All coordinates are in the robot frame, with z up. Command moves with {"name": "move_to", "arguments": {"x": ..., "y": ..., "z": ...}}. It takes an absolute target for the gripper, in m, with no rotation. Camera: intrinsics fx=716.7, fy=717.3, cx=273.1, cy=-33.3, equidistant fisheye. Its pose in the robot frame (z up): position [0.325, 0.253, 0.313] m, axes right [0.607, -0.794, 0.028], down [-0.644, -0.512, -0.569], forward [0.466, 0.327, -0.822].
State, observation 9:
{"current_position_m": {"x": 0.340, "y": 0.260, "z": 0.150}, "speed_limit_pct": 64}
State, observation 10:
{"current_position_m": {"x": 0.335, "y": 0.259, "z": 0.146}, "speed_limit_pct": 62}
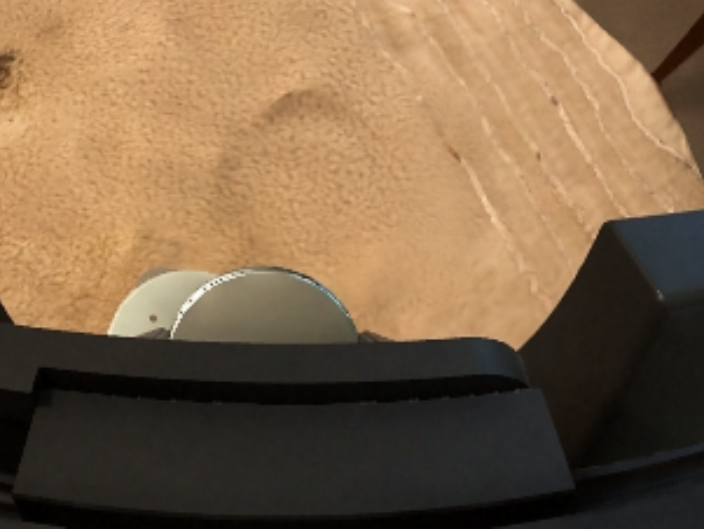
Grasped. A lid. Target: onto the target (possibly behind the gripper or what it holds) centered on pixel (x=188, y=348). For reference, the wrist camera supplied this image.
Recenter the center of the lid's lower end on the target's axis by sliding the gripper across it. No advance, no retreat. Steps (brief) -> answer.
Now at {"x": 0.335, "y": 0.259, "z": 0.146}
Move by {"x": -0.008, "y": 0.015, "z": 0.000}
x: 0.335 - 0.008 = 0.327
y: 0.259 + 0.015 = 0.274
z: 0.146 + 0.000 = 0.146
=> {"name": "move_to", "arguments": {"x": 0.327, "y": 0.274, "z": 0.146}}
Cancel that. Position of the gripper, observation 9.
{"x": 0.340, "y": 0.260, "z": 0.150}
